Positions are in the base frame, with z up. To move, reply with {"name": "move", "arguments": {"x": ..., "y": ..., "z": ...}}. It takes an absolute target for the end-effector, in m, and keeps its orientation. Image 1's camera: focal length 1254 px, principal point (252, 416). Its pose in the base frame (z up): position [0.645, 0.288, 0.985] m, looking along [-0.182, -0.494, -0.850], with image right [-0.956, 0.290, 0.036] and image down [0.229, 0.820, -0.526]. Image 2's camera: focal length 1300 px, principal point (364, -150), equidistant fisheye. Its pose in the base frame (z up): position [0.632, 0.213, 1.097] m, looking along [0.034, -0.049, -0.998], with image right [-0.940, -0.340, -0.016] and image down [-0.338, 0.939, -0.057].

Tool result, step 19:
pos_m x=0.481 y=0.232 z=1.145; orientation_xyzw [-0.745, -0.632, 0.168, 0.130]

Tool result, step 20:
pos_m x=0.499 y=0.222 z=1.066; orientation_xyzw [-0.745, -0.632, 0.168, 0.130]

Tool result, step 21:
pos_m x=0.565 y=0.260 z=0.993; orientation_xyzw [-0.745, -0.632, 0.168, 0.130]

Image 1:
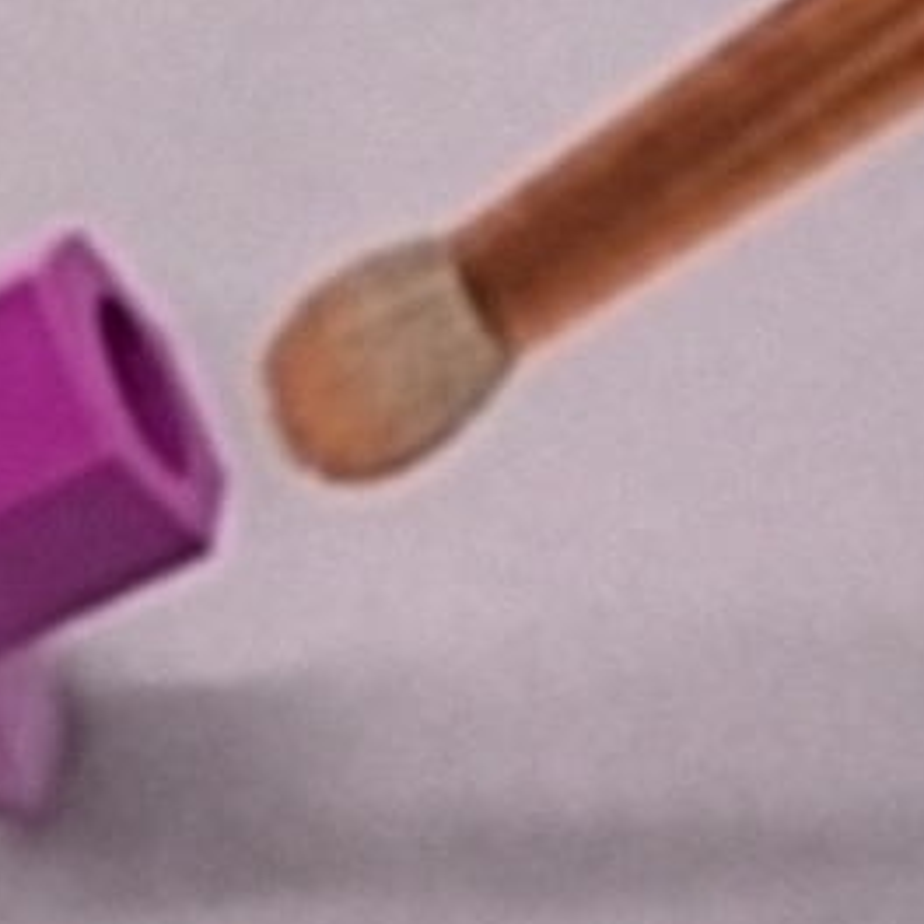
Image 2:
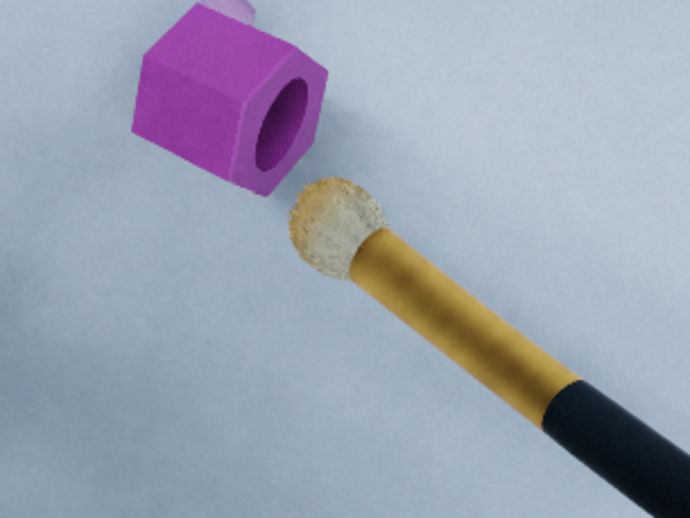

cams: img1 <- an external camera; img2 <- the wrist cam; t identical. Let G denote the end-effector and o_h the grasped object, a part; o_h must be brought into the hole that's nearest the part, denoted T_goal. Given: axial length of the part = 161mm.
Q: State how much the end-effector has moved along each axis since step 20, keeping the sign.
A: x=0.066 y=0.038 z=-0.073
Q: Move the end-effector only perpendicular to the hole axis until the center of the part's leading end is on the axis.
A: {"name": "move", "arguments": {"x": 0.564, "y": 0.252, "z": 0.992}}
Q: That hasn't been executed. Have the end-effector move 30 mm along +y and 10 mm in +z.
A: {"name": "move", "arguments": {"x": 0.565, "y": 0.290, "z": 1.003}}
